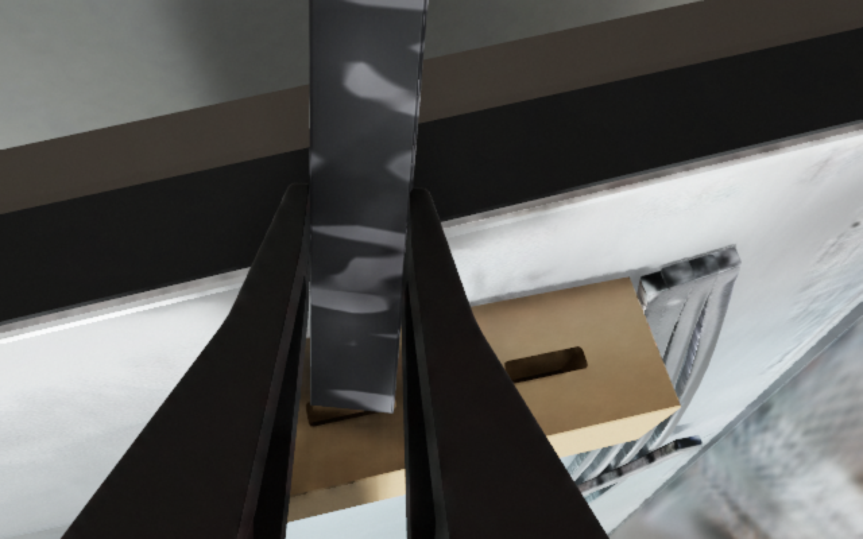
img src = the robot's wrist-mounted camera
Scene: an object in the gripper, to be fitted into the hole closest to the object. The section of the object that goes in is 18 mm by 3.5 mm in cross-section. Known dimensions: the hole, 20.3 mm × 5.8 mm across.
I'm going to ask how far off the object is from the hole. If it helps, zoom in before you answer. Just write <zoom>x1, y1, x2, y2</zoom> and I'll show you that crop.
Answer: <zoom>140, 139, 540, 539</zoom>
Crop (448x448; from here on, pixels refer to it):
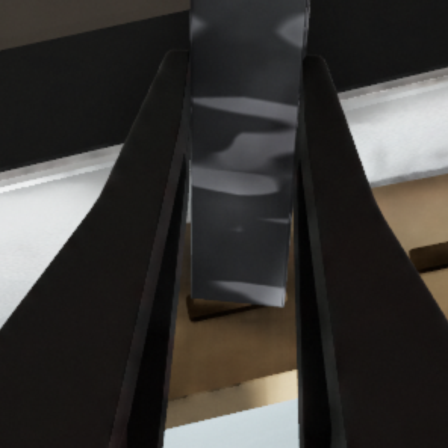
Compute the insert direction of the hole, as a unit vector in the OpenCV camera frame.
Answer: [-0.11, 0.45, 0.89]
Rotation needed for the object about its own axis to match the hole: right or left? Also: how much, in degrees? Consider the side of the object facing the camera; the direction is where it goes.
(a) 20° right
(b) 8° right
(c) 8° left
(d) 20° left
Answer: a
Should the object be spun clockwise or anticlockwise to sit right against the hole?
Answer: anticlockwise
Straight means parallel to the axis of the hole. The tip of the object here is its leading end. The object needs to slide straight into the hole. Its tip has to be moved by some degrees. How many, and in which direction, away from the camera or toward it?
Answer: 23 degrees, away from the camera.
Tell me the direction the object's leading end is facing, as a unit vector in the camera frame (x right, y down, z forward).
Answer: [-0.09, 0.77, 0.63]
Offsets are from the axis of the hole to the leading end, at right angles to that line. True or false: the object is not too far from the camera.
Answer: True
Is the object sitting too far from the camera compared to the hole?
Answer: No
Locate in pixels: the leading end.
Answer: [238, 297]
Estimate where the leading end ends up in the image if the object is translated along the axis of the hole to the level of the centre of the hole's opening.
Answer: [237, 311]
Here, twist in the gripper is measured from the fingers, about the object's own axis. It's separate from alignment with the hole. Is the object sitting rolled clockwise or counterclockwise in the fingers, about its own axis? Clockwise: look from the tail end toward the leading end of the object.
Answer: clockwise
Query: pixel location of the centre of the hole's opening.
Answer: [236, 298]
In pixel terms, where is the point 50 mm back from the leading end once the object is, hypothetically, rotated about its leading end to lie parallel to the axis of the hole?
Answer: [245, 194]
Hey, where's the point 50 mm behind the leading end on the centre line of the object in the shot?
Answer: [246, 88]
